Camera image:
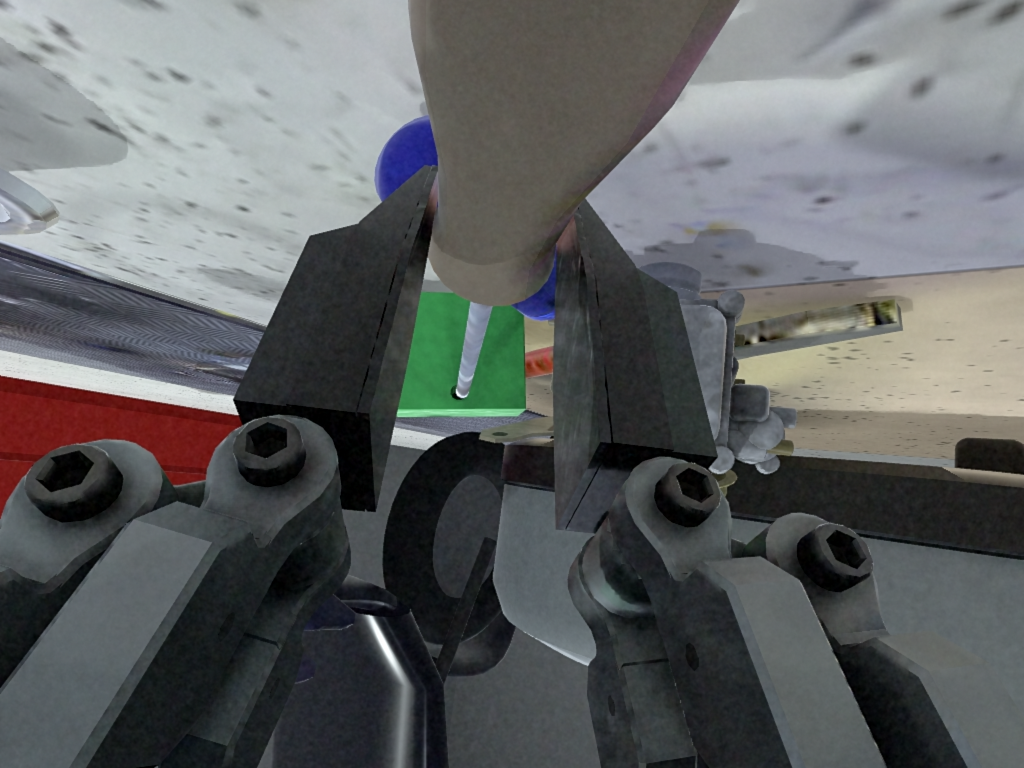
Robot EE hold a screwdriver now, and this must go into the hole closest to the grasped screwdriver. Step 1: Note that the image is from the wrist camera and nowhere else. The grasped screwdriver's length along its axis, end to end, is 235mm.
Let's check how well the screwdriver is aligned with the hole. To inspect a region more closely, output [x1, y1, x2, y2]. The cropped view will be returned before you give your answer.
[410, 350, 510, 450]
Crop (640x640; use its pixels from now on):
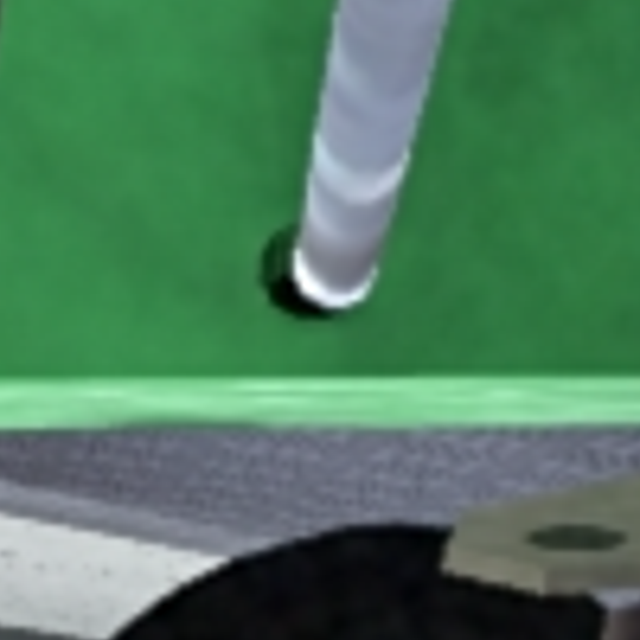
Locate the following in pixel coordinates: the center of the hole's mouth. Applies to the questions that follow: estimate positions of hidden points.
[311, 270]
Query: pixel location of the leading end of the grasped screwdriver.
[335, 268]
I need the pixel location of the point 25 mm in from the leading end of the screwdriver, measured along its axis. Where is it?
[360, 190]
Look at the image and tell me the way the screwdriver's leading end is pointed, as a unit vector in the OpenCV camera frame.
[-0.15, 0.21, 0.97]
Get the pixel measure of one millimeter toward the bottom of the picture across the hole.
14.3
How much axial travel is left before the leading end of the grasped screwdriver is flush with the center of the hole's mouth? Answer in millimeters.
Can't tell exactly from nearly end-on: probably 0 to 8 mm. A side view would settle it.
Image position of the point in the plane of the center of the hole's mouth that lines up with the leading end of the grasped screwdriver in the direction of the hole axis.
[334, 272]
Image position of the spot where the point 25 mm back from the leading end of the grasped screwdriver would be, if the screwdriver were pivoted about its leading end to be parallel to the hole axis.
[340, 213]
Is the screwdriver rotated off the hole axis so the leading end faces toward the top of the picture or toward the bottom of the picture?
down
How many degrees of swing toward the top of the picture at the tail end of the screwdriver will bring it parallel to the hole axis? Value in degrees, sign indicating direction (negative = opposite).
-3
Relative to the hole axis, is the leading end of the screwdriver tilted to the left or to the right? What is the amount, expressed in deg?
left, 3 degrees
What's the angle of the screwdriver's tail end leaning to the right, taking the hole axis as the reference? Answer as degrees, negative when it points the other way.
3
